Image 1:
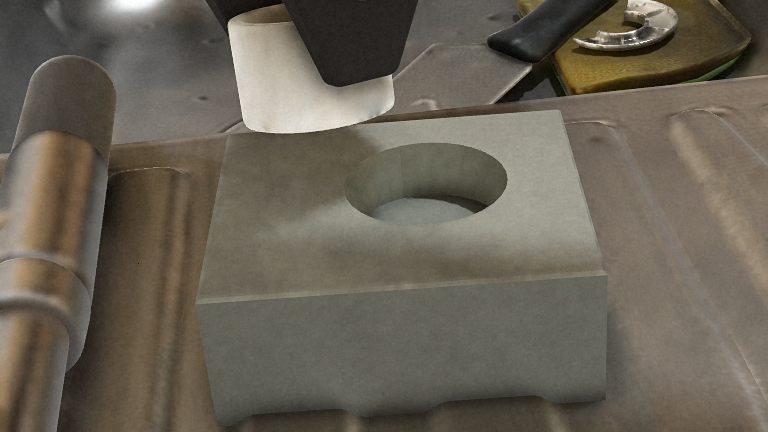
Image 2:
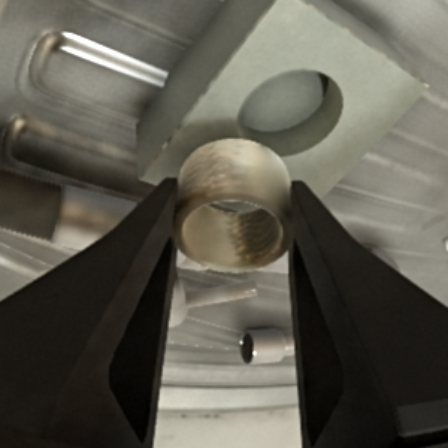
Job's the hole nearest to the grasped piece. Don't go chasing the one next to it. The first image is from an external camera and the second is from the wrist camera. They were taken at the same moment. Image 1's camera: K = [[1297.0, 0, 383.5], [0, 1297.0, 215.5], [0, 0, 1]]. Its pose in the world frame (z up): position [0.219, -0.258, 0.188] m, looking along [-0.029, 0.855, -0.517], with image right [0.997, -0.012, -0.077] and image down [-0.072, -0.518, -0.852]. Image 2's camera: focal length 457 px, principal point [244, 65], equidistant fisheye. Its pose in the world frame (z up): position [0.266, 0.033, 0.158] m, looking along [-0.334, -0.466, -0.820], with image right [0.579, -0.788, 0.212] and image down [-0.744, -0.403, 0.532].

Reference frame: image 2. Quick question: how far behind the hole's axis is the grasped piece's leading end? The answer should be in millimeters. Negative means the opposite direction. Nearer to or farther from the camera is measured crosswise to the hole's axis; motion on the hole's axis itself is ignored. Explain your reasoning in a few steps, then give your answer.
Image 2: leading end at [234, 181], hole at [291, 116]
Image 1: leading end at [319, 114], hole at [425, 181]
Let g be the gap along the axis, d the offset away from image 2's camera, and s the offset to the right in image 2
s ≈ -20.8 mm
In image 2 it looks 9.5 mm out along the axis: 0.68 g + 0.72 d + 0.09 s = 9.5
In image 1 it looks 14.4 mm out along the axis: 0.87 g - 0.39 d - 0.3 s = 14.4
Solving: g = 11.6 mm, d = 4.9 mm
Answer: 4.9

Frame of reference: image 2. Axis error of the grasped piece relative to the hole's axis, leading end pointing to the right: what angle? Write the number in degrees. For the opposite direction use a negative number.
11

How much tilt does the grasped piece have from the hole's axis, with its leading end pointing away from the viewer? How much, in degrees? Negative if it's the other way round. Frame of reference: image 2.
9
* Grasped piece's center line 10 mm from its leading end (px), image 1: [312, 63]
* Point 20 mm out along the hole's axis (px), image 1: [418, 87]
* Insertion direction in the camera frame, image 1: [0.08, 0.85, 0.52]
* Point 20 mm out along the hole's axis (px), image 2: [314, 165]
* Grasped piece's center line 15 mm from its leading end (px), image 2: [232, 221]
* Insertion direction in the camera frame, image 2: [-0.21, -0.53, 0.82]
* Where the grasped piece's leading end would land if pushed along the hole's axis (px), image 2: [226, 152]
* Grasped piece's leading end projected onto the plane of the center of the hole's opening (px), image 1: [325, 166]

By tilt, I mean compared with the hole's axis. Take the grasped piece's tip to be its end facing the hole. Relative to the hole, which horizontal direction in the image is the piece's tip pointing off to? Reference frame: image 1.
Right

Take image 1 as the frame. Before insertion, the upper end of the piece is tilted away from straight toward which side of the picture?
Left

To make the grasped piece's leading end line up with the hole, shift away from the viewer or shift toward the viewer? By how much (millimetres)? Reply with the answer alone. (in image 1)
9.8 mm toward

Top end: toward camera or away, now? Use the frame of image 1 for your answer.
away

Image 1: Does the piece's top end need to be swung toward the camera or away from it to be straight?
The top end needs to be swung toward the camera.
